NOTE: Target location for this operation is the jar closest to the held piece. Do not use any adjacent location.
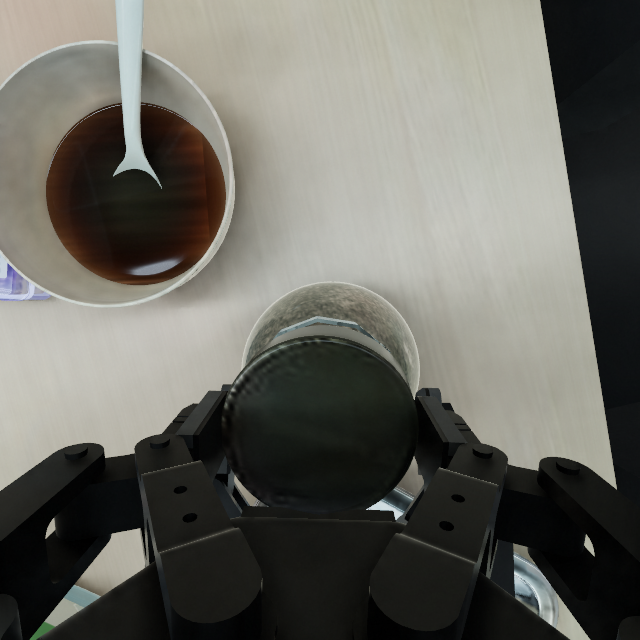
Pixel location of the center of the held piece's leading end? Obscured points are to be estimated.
[323, 412]
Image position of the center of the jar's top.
[324, 397]
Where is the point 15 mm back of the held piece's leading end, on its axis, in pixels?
[323, 430]
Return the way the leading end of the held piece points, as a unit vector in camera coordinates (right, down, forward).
[0.01, -0.20, 0.98]
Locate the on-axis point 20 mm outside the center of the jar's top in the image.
[325, 412]
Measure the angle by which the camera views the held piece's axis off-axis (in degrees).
24°
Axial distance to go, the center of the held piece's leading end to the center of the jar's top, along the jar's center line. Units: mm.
Unclear from nearly end-on: about 0 to 9 mm. A look from the side would help.
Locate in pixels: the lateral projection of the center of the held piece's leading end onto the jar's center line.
[324, 400]
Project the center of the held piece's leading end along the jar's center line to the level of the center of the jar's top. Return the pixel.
[323, 408]
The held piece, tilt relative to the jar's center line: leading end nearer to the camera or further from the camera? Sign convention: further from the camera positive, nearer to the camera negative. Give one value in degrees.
-8
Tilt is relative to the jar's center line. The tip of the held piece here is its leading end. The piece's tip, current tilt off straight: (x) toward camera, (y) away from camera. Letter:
x
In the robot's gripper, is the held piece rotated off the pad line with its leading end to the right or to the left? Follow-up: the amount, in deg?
0°
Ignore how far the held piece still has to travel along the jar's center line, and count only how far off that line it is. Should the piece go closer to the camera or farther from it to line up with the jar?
Closer
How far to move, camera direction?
4.2 mm toward the camera.
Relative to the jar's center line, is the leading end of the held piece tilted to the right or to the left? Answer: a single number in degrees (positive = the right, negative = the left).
+1
